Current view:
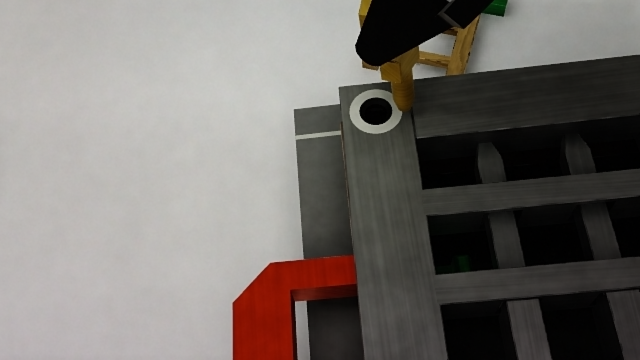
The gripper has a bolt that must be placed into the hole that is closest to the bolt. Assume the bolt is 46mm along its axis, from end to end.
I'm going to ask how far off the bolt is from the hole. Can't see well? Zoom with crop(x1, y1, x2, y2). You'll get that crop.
crop(350, 40, 480, 170)
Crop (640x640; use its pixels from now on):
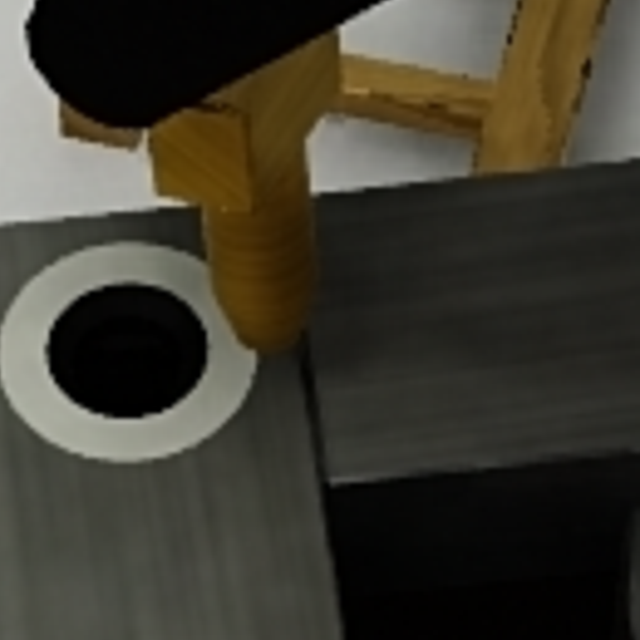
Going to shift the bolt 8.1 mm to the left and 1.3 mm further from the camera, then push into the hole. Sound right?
No. Tilt the bolt's back end 5° to the right and 16° nearer to the camera, pivoting on its leading end. Then make that move, and push it straight in.
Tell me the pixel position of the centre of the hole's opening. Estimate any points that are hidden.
(127, 350)
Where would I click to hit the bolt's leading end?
(269, 334)
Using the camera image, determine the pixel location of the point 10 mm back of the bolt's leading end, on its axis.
(255, 194)
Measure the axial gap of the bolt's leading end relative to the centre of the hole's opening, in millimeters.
3.4
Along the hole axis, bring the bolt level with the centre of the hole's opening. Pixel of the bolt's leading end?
(268, 367)
